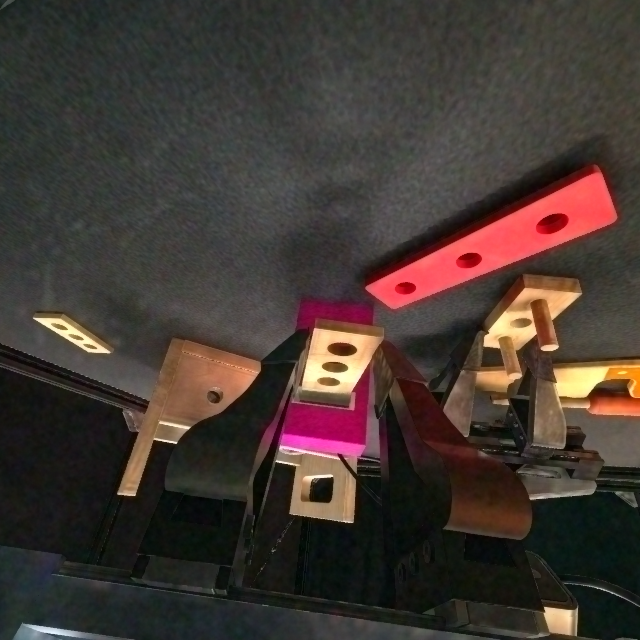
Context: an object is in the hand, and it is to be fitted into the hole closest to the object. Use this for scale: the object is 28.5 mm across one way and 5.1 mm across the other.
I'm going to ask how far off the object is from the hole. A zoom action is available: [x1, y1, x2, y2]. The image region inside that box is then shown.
[240, 310, 390, 460]
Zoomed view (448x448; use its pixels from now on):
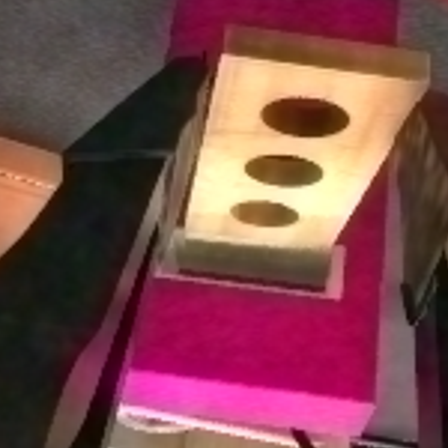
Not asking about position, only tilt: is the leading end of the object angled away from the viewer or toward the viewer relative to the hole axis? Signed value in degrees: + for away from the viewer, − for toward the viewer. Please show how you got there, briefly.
Leading end at (257, 228)
50 mm back along its center line: (302, 115)
If it were straight, that would be at (255, 117)
The difference has a component of 1.7 px away from the viewer
At about 5.96 px/mm, that's 1.7 / 5.96 = 0.3 mm
Its back end leans asin(0.3 / 50) = 0° that way
So: 0
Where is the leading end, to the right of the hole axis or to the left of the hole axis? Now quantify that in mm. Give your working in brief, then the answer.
Leading end at (257, 228), hole at (246, 260)
Gap along the axis ≈ 1.9 mm
Pushed straight in, it lands at (257, 232)
Its miss has a component of 11.8 px to the right
Scale that way ≈ 5.12 px/mm
Offset = 11.8 / 5.12 = 2.3 mm
So: 2.3 mm right
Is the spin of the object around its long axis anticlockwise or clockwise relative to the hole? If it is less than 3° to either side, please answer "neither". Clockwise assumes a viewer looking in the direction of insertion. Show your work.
Across its leading end, its midline runs from (185, 219) to (329, 238)
Matched to the hole, that would run from (185, 216) to (329, 241)
So it's rolled about 2° anticlockwise
So: neither
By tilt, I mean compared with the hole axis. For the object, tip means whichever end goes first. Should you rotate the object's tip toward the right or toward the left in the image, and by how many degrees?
Toward the right, 8°
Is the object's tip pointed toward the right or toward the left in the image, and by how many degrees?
Toward the left, 8°
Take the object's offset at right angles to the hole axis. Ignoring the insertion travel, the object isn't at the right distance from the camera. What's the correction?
Bring it closer to the camera.
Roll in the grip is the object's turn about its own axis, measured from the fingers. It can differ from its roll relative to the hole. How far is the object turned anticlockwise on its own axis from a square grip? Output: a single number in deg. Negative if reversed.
1
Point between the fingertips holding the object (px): (305, 107)
